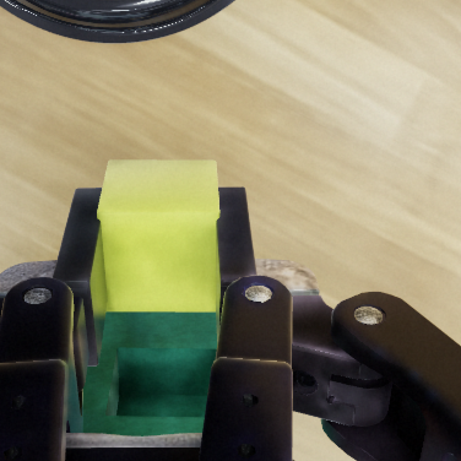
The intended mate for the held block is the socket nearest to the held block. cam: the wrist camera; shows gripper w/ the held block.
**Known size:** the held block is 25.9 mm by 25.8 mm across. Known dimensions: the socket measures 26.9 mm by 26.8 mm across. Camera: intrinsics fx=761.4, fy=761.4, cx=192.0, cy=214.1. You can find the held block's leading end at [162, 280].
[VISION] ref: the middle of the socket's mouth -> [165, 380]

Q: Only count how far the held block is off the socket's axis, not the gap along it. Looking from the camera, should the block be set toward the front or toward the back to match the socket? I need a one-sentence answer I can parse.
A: It should be set toward the front.
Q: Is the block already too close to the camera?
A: No
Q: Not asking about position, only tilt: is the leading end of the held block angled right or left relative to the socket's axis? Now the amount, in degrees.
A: 0°
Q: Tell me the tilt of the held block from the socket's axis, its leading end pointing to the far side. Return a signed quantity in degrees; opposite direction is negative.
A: 3
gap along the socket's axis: 26.0 mm
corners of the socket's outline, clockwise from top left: [117, 347], [218, 348], [219, 417], [105, 415]
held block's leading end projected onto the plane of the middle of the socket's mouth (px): [163, 367]
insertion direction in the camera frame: [0.00, 0.90, 0.44]
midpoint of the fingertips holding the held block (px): [161, 223]
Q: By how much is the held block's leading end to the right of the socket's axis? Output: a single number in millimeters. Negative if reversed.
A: -0.4
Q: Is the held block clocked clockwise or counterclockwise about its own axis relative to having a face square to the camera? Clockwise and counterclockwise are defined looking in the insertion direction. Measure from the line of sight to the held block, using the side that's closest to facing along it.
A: clockwise
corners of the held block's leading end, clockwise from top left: [113, 252], [214, 252], [217, 313], [103, 313]
